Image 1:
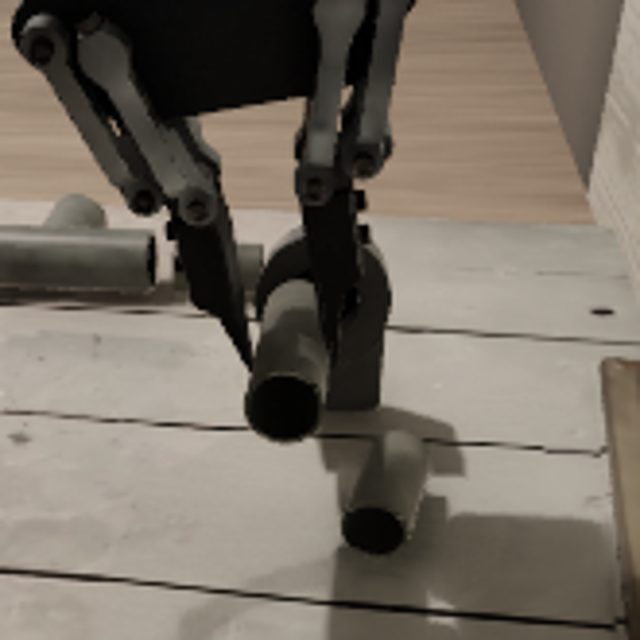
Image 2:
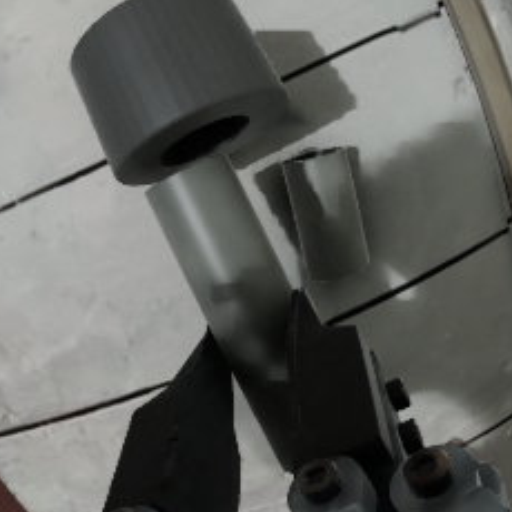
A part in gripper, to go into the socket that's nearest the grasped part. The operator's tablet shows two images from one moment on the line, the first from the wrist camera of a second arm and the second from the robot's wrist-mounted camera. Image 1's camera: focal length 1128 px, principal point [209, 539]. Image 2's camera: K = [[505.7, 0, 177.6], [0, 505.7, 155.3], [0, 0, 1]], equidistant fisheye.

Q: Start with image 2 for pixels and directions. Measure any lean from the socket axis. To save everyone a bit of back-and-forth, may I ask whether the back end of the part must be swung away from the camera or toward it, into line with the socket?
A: Toward
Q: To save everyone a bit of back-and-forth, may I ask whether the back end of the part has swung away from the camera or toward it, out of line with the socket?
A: Away
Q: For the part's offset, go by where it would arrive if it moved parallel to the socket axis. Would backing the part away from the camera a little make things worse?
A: Yes
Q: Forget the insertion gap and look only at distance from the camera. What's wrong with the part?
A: Too far from the camera.
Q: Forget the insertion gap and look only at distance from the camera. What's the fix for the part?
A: Move it toward the camera.
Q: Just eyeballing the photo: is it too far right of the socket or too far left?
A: It's too far left.
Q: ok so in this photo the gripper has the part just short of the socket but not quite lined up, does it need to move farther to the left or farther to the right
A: farther to the right
